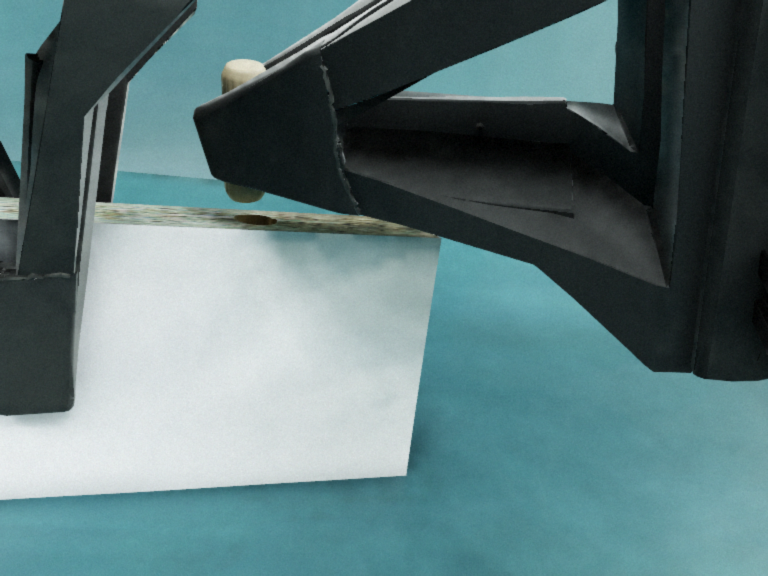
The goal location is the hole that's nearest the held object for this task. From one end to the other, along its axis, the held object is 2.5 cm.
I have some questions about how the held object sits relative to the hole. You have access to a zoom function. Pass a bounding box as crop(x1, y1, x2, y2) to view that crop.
crop(70, 10, 340, 280)
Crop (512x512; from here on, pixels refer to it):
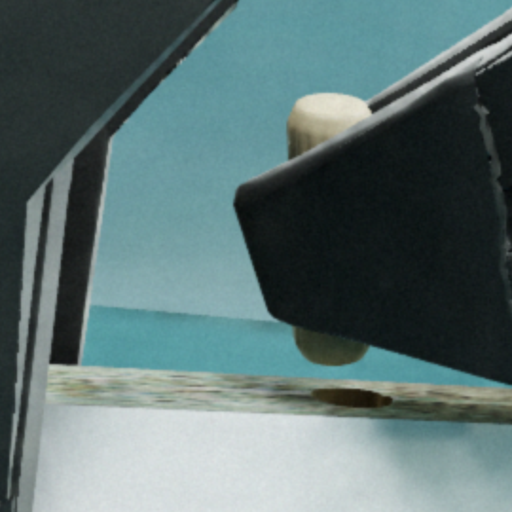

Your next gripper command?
Swing the held object's back end 3° right and 16° to the far side, pivoting on its lower end. Move the held object 2.0 mm right. Then push it straight in.

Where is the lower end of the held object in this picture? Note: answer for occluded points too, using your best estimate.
(333, 353)

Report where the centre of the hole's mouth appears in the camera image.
(351, 397)

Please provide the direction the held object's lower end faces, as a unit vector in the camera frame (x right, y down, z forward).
[-0.11, 0.82, 0.56]

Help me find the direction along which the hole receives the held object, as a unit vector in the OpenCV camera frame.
[-0.11, 0.94, 0.32]

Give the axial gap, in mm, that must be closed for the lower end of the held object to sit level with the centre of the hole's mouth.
4.3 mm

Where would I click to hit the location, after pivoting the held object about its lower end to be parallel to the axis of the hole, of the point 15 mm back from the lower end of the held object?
(341, 198)

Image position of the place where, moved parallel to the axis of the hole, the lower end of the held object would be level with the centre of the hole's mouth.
(331, 395)
